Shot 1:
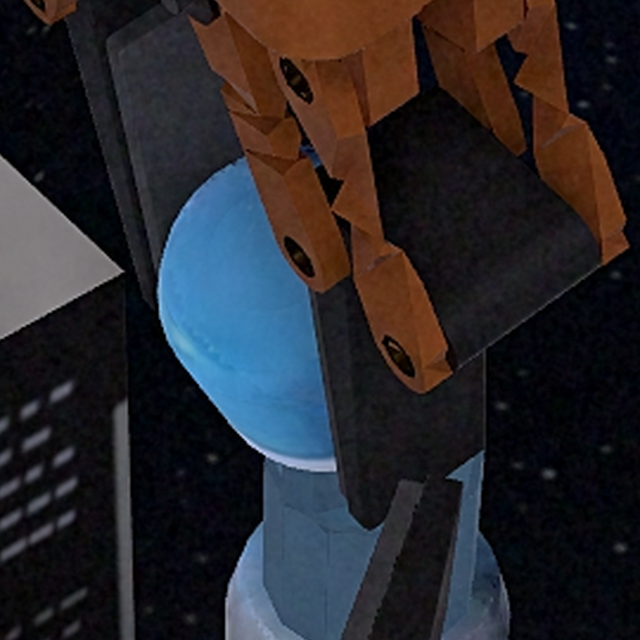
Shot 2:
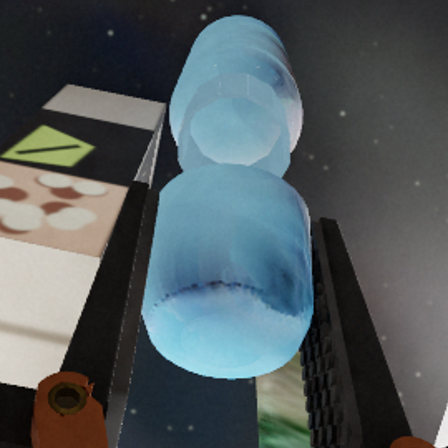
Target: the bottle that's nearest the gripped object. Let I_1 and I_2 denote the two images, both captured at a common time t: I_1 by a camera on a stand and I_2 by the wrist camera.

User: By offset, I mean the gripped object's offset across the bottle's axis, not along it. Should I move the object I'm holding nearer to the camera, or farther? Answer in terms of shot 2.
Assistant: I should move it nearer.

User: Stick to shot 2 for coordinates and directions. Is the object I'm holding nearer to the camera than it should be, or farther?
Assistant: It's farther than it should be.

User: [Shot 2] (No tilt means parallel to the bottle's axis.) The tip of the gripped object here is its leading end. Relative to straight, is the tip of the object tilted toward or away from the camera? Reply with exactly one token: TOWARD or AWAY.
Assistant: TOWARD
